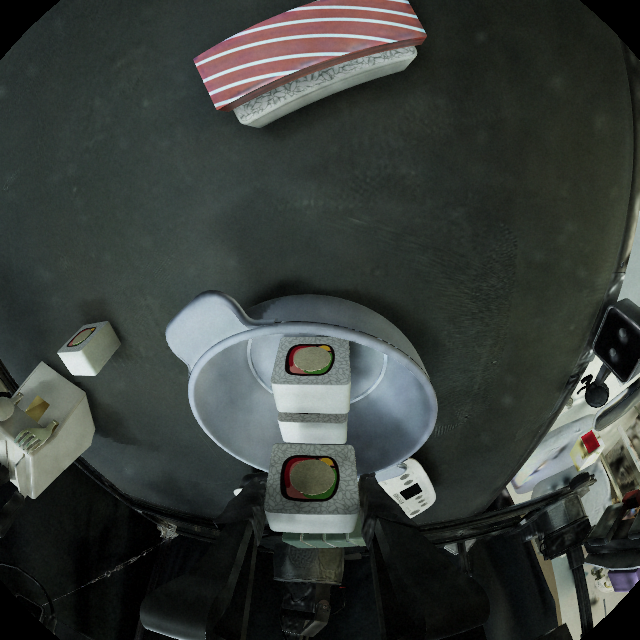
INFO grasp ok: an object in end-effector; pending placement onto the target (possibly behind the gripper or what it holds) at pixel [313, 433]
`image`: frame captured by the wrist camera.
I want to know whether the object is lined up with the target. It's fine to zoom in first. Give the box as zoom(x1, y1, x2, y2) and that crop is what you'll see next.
zoom(210, 320, 450, 560)
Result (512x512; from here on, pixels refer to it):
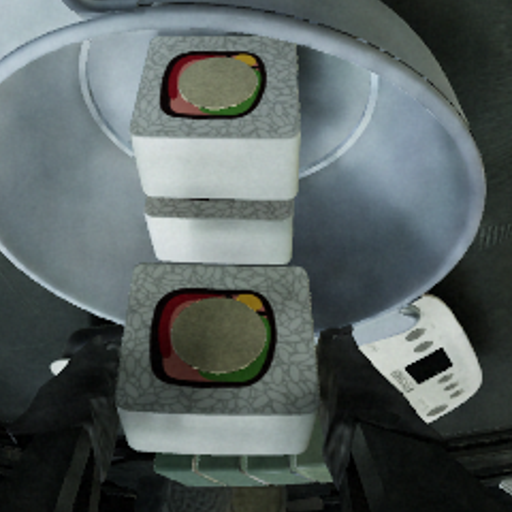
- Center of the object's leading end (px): [220, 214]
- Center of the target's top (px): [220, 243]
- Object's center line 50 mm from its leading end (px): [214, 403]
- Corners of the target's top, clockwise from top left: [145, 216], [290, 219], [290, 265], [159, 261]
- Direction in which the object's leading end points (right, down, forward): [0.00, -0.43, 0.90]
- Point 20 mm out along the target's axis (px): [214, 310]
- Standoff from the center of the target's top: 0.0021 m
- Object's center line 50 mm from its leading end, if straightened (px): [199, 415]
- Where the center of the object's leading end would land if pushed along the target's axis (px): [220, 207]
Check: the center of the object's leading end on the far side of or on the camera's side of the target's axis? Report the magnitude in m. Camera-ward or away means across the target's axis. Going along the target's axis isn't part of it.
Camera's side, 0.0158 m
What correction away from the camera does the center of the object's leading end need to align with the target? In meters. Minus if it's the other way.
0.0158
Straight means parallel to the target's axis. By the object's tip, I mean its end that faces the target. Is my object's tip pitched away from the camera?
Yes.
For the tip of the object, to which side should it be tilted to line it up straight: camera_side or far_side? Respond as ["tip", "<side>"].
["tip", "camera_side"]
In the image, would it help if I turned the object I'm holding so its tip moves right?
Yes
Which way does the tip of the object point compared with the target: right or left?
Left
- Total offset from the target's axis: 0.0158 m
